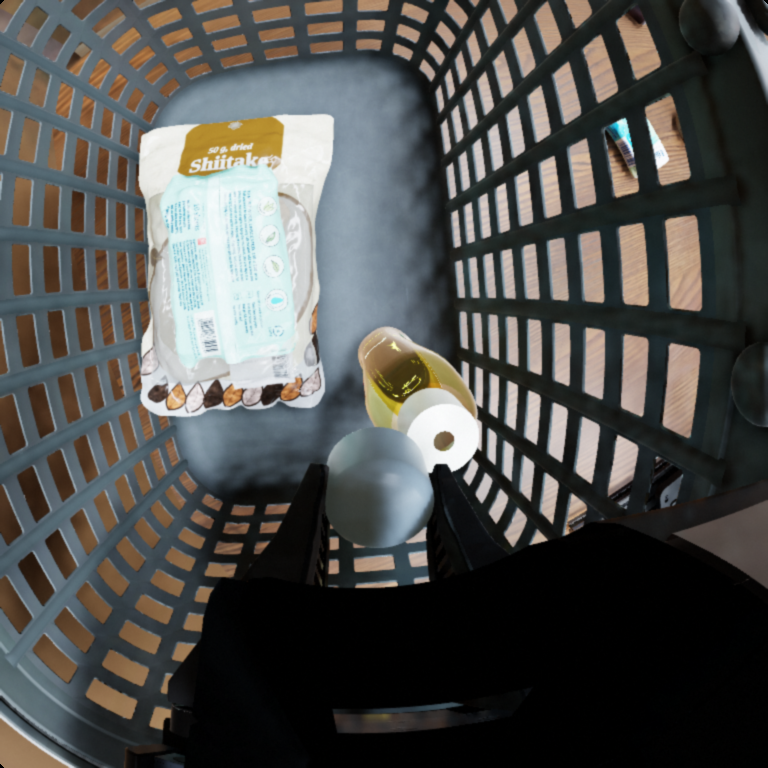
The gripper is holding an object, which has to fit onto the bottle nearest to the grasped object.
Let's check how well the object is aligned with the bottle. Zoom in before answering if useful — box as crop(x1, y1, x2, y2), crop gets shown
crop(190, 290, 540, 640)
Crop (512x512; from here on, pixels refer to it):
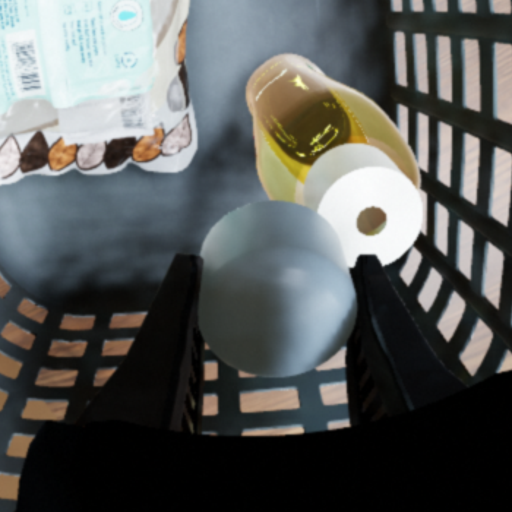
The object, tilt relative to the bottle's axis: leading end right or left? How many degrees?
right, 3°
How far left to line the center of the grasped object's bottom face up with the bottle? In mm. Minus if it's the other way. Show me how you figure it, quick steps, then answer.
Leading end at [271, 264], bottle at [371, 221]
Gap along the axis ≈ 7.0 mm
Pushed straight on, it lands at [270, 251]
Its miss has a component of 105.7 px left
Scale that way ≈ 4.05 px/mm
Offset = 105.7 / 4.05 = 26.1 mm
Answer: -26.1
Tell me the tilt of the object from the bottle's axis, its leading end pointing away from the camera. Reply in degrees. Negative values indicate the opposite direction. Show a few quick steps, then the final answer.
If it were straight, the object would be seen about 27° from end-on
It's seen about 33° from end-on
Its rear end leans 33 - 27 = 6° away from the camera, so its leading end points towards the camera
Answer: -6
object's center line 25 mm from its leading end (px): [279, 332]
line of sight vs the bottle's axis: 26°
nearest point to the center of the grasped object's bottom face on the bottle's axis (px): [378, 232]
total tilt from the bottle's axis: 7°
